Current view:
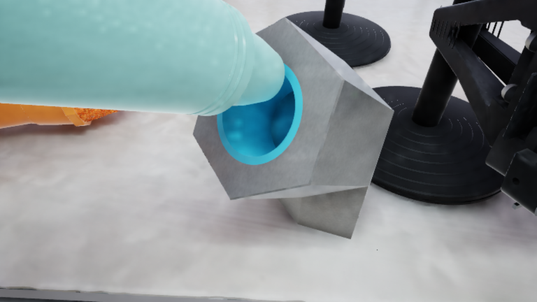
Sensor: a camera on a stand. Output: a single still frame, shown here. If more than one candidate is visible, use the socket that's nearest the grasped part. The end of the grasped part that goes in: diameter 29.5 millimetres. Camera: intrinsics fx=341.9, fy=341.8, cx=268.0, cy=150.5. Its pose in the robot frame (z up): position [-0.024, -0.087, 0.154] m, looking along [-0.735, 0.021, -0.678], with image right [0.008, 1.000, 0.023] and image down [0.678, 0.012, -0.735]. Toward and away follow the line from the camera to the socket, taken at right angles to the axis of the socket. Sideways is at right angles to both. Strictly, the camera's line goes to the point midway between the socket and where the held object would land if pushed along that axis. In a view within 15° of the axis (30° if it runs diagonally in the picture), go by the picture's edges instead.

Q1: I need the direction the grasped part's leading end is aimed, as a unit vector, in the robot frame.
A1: [-0.63, 0.56, -0.54]
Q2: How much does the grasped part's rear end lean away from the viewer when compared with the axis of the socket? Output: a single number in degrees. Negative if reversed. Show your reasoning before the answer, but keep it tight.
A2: If it were straight, the grasped part would be seen about 40° from end-on
It's seen about 35° from end-on
Its rear end leans 40 - 35 = 5° toward the viewer, so its leading end points away from the viewer
=> -5
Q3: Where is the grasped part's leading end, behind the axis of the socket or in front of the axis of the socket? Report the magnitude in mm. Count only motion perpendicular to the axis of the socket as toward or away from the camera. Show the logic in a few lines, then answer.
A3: Leading end at (264, 75), socket at (255, 111)
Gap along the axis ≈ 3.0 mm
Pushed straight in, it lands at (269, 78)
Its miss has a component of 1.8 px toward the viewer
Scale that way ≈ 2.27 px/mm
Offset = 1.8 / 2.27 = 0.8 mm
=> 0.8 mm in front
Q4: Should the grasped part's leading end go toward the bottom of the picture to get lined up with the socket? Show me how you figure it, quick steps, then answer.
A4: Leading end at (264, 75), socket at (255, 111)
Gap along the axis ≈ 3.0 mm
Pushed straight in, it lands at (269, 78)
Its miss has a component of 35.5 px toward the top of the picture
Scale that way ≈ 2.97 px/mm
Offset = 35.5 / 2.97 = 12.0 mm
=> Yes
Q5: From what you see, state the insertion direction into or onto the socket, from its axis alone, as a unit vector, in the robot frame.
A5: [-0.53, 0.60, -0.60]
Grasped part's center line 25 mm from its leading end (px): (213, 61)
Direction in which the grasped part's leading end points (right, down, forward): [0.54, -0.03, 0.84]
